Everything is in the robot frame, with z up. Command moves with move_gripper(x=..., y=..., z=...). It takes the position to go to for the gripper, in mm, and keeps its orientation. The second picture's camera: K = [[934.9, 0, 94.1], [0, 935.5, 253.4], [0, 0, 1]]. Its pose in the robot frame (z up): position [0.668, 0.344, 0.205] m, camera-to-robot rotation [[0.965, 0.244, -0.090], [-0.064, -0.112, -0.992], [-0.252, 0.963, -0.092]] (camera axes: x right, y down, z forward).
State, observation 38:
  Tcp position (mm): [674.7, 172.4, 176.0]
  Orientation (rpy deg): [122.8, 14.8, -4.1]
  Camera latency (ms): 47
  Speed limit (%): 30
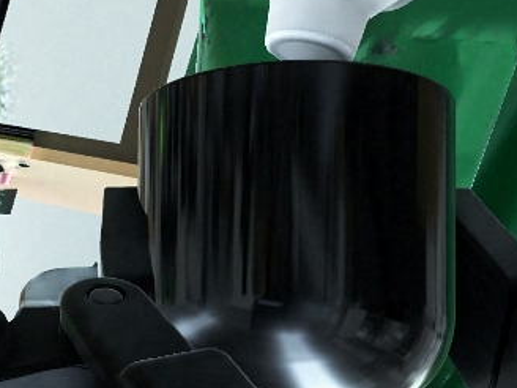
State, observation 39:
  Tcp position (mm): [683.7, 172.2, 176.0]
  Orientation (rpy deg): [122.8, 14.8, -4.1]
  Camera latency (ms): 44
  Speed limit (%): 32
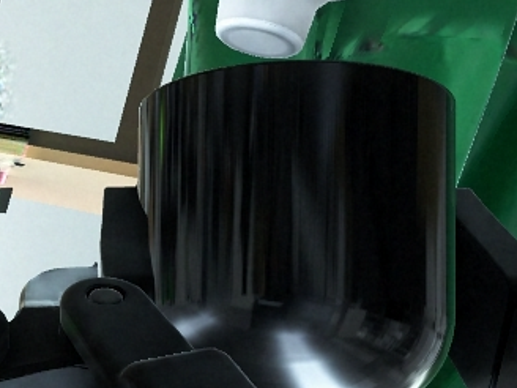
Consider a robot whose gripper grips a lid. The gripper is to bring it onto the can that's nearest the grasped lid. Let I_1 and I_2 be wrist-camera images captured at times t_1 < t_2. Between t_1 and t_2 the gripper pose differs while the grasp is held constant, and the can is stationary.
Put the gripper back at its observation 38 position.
move_gripper(x=674.7, y=172.4, z=176.0)
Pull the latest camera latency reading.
44 ms
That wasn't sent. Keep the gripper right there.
move_gripper(x=683.7, y=172.2, z=176.0)
